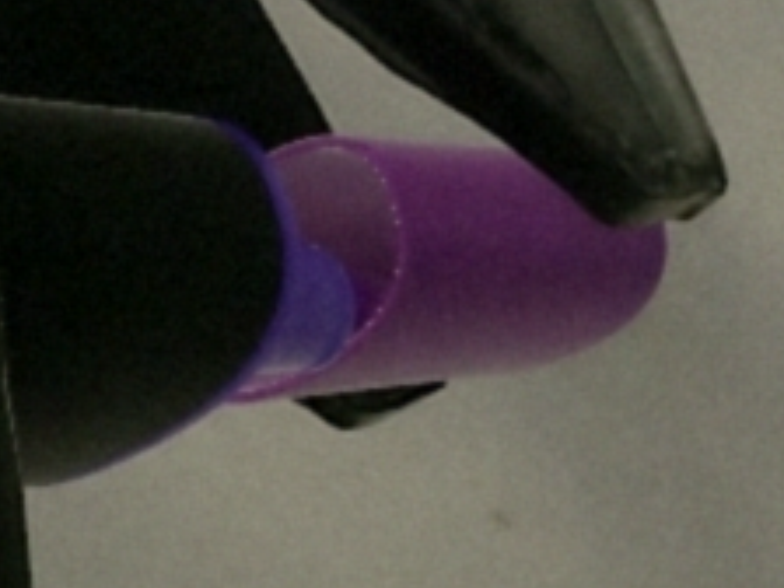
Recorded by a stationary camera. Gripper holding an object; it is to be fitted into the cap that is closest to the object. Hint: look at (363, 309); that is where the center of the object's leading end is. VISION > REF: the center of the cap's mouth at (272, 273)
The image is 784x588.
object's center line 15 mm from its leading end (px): (223, 308)
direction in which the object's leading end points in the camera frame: [0.48, 0.04, 0.88]
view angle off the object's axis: 33.6 degrees
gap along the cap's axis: 3 mm
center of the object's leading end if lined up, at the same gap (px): (240, 274)
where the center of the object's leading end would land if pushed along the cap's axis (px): (395, 307)

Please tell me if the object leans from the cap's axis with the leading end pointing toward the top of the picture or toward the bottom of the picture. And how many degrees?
down, 2.0 degrees

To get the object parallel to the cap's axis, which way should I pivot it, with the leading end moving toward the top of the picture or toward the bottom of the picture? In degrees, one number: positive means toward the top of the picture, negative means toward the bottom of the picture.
2.0

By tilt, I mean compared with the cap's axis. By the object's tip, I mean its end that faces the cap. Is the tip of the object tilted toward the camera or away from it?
away

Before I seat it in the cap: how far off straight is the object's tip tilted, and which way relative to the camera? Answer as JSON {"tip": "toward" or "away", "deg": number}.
{"tip": "away", "deg": 11.9}

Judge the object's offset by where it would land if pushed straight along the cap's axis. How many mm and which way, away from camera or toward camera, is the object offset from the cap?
12 mm toward the camera.

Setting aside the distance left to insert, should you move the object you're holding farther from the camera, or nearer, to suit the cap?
Farther
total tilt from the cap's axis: 12.1 degrees
